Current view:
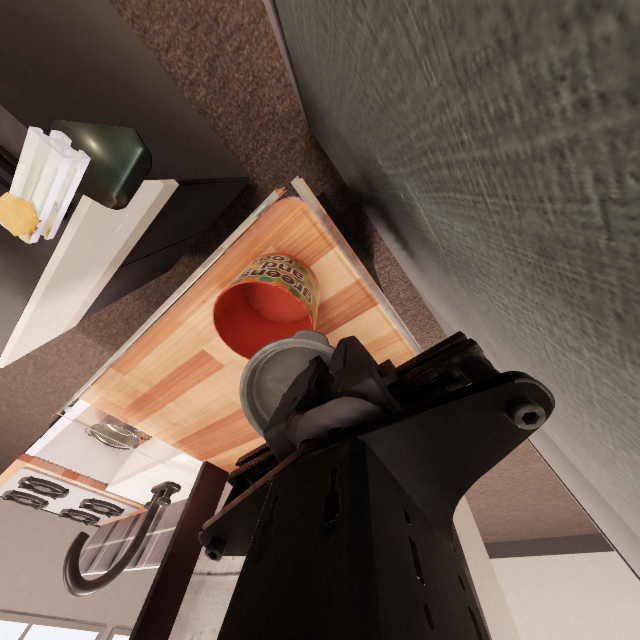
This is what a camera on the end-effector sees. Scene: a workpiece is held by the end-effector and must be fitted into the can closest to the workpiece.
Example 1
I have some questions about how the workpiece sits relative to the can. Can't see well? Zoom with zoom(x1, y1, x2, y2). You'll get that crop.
zoom(120, 180, 420, 480)
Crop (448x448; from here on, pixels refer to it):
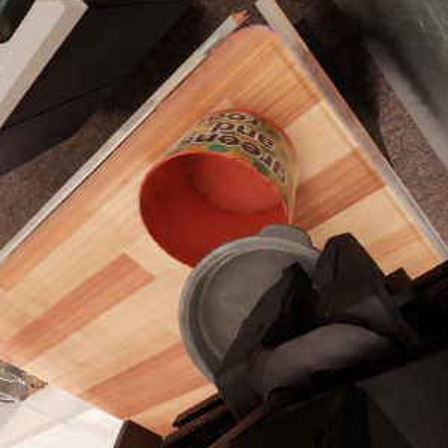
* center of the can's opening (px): (213, 220)
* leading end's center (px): (271, 316)
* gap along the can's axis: 2.97 cm
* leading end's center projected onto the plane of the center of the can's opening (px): (280, 261)

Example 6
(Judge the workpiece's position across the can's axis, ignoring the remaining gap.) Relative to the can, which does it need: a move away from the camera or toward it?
toward

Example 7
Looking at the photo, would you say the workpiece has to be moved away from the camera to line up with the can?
No

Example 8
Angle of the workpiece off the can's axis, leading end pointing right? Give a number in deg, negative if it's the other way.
8

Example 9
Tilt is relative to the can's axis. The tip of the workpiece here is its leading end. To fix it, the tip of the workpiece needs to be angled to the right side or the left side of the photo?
It needs to be angled to the left side.

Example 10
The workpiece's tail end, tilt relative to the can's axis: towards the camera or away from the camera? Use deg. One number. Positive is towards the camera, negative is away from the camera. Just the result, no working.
22
